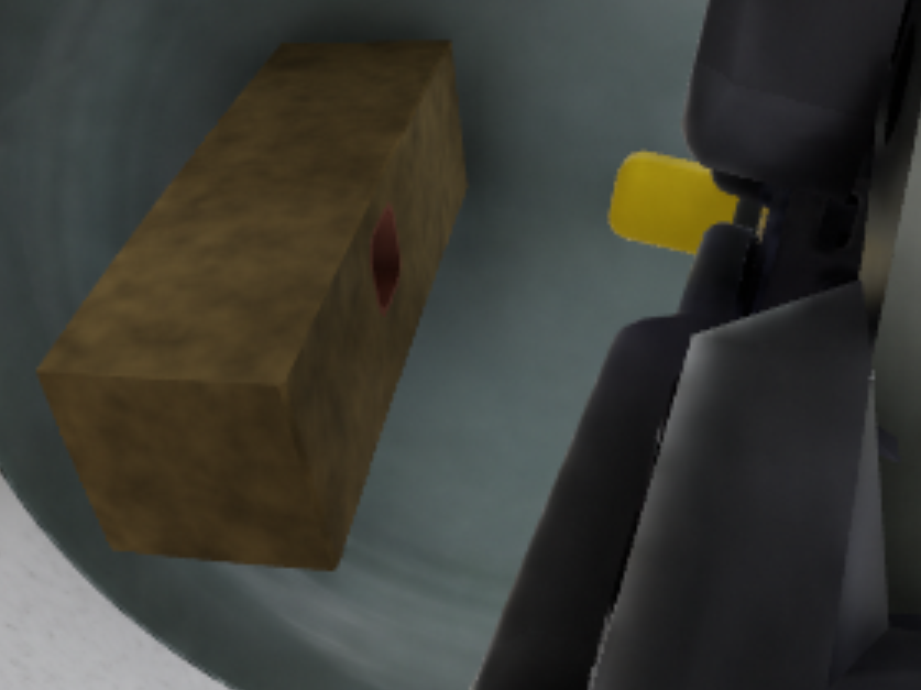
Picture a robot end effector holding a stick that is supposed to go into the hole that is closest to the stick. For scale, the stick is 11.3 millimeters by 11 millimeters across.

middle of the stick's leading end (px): (615,189)
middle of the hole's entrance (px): (386,258)
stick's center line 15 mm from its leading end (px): (725,214)
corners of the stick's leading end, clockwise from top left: (627,146), (612,217), (602,234), (618,158)
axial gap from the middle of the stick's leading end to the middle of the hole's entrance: 32.7 mm
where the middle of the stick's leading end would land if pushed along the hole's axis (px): (379,189)
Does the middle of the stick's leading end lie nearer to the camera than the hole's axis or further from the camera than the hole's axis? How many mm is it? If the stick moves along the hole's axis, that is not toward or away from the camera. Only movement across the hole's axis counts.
nearer, 3.7 mm
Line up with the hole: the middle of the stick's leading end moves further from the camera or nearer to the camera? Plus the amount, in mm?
further, 3.7 mm
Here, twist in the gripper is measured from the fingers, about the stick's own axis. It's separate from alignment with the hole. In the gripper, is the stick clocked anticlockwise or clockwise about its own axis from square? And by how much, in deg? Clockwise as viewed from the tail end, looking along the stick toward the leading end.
clockwise, 11°
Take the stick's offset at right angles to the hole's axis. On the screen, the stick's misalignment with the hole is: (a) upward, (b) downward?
(a) upward
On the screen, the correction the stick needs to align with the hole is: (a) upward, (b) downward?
(b) downward
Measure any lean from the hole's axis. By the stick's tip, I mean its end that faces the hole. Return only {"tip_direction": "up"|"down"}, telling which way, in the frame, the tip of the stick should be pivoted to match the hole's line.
{"tip_direction": "down"}
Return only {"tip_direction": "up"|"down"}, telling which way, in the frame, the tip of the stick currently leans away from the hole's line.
{"tip_direction": "up"}
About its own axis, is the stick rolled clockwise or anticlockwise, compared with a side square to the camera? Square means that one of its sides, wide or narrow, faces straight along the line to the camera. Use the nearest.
anticlockwise
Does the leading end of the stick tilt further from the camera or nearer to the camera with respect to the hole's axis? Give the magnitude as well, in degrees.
nearer, 1°
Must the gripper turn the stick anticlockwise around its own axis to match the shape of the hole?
yes
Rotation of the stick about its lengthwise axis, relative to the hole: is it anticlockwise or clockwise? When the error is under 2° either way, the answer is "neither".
clockwise
